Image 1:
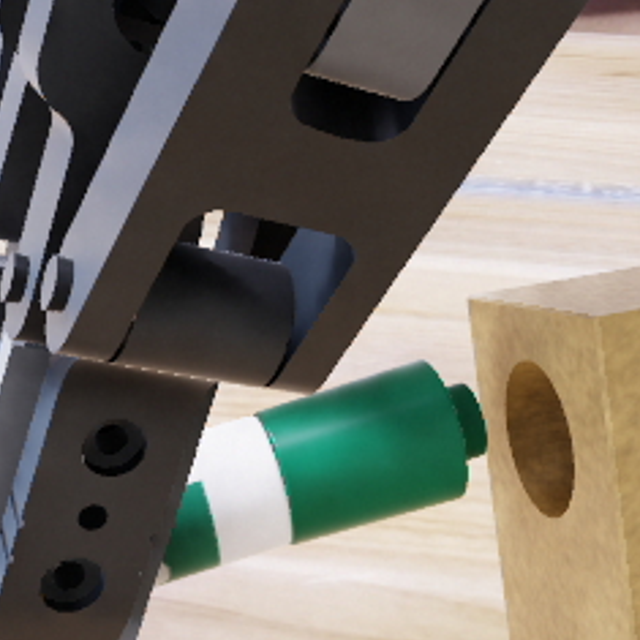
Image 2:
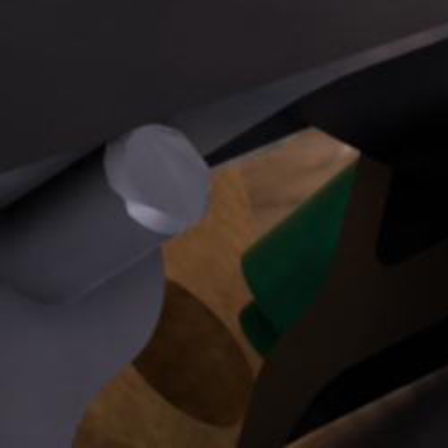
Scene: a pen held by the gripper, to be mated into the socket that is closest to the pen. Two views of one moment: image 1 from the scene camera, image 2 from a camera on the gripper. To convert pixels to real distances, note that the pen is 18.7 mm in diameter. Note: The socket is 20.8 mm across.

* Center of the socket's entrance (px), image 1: [538, 439]
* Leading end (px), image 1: [473, 418]
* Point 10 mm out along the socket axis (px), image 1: [467, 454]
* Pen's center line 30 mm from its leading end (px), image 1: [249, 486]
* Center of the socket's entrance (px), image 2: [184, 346]
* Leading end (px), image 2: [270, 345]
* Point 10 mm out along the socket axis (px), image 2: [255, 286]
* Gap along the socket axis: 7 mm
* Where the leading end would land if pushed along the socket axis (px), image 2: [223, 385]
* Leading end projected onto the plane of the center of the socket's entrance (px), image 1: [520, 408]
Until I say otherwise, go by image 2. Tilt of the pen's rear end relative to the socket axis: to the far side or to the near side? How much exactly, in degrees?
Far side, 6.1°
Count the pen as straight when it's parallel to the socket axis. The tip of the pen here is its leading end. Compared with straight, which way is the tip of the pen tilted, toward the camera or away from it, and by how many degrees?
Toward the camera, 6.1°
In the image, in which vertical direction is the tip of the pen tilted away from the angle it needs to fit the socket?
Down
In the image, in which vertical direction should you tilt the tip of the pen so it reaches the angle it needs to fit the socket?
Up
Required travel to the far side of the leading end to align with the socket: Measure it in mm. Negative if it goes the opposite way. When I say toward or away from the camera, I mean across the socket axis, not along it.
-1
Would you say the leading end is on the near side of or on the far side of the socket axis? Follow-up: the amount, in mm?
Far side, 1 mm
